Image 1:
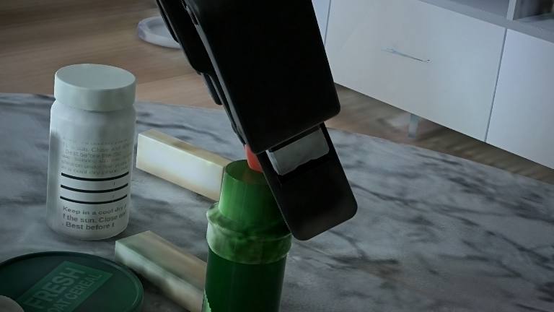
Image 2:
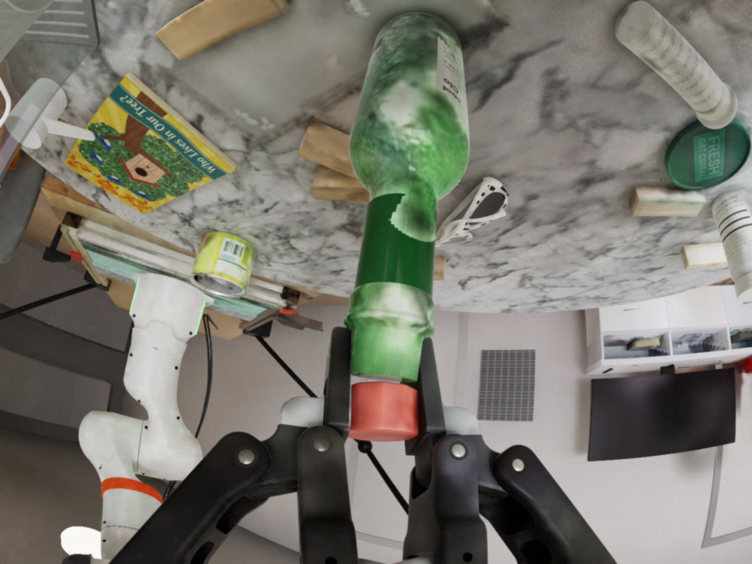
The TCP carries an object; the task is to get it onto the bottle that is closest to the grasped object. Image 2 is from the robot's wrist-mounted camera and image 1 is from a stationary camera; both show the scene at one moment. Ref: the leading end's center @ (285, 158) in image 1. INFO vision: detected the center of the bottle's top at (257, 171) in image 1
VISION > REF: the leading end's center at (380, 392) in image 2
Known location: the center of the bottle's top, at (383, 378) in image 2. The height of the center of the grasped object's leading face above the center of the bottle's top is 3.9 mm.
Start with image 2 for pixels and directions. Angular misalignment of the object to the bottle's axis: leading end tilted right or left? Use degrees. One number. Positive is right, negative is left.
-5
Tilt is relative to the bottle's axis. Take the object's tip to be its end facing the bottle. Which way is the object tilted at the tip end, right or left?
Left
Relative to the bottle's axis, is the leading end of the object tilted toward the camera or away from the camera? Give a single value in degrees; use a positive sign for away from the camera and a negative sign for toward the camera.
14
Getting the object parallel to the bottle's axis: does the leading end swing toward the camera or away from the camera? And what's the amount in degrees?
toward, 14 deg
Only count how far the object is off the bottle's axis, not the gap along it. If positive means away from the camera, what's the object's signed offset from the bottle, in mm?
+8.8 mm
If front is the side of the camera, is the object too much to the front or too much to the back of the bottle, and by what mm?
Too much to the back, 8.8 mm.
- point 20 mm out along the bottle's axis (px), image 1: (264, 110)
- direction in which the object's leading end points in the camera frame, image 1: [0.14, 0.91, 0.39]
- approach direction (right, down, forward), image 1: [-0.11, 0.92, 0.36]
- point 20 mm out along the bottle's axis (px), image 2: (375, 444)
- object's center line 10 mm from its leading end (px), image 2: (379, 422)
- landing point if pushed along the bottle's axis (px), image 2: (382, 380)
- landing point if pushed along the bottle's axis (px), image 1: (283, 169)
